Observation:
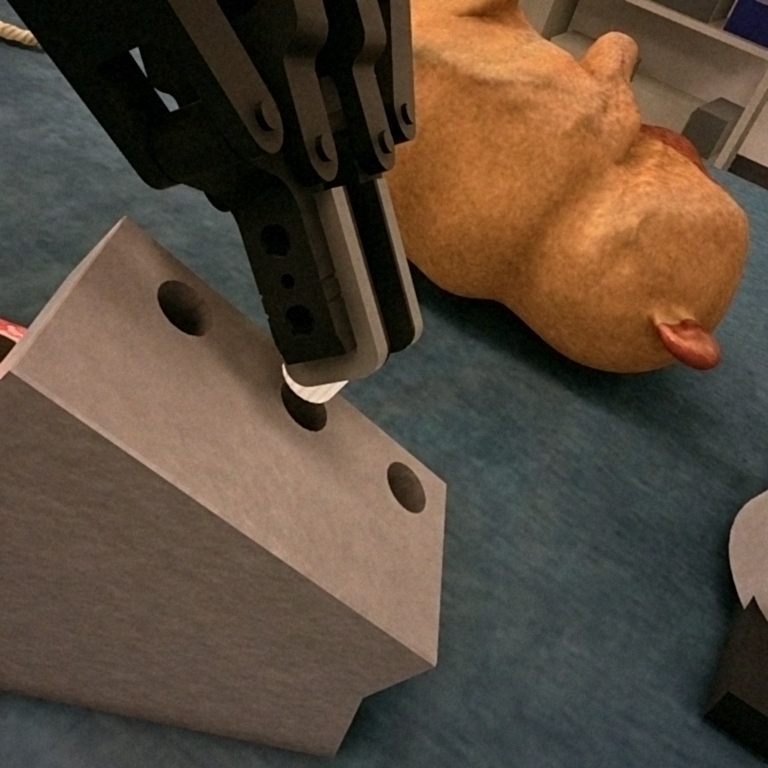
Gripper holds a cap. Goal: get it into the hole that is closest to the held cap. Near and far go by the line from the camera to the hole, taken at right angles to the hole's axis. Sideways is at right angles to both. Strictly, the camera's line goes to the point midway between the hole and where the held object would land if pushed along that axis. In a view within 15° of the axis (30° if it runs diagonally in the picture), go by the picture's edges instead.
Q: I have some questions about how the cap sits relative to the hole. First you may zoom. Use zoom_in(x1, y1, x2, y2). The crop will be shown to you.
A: zoom_in(180, 320, 330, 470)
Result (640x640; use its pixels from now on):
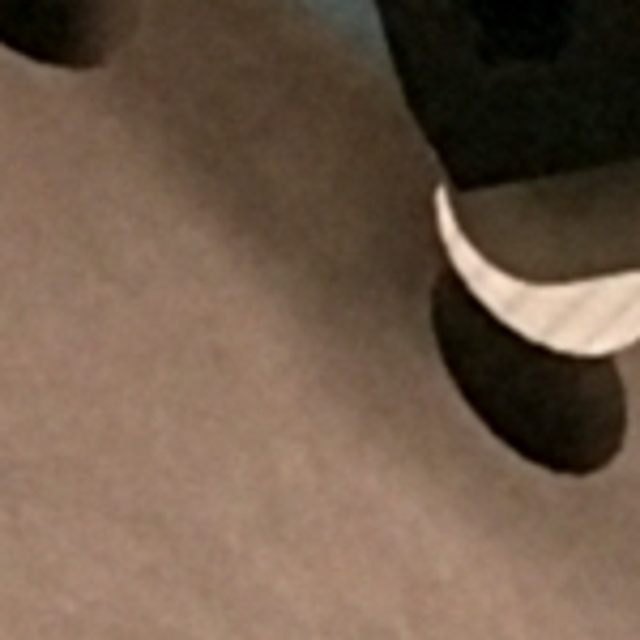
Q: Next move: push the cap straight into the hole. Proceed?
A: Not yet. Swing the cap's rear end 7 degrees down in the image, pivoting on its leading end. Move the cap 4.3 mm down in the image and 3.1 mm away from the camera. Then slide it straight in.
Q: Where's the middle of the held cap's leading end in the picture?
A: [529, 263]
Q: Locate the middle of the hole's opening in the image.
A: [531, 360]
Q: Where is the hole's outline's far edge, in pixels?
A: [589, 315]
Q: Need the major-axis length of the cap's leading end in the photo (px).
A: 252
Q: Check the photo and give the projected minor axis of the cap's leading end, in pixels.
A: 137
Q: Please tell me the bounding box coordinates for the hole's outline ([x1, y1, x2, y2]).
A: [430, 247, 628, 476]
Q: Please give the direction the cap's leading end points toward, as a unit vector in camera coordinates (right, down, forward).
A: [-0.64, 0.59, 0.49]
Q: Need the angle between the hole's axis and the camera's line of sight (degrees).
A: 55
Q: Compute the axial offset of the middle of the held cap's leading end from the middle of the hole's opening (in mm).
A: 5.8
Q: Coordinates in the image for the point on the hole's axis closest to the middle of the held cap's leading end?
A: [601, 309]
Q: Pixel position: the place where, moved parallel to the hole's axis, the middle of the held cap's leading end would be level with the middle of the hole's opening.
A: [458, 316]
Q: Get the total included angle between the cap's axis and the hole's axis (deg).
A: 7
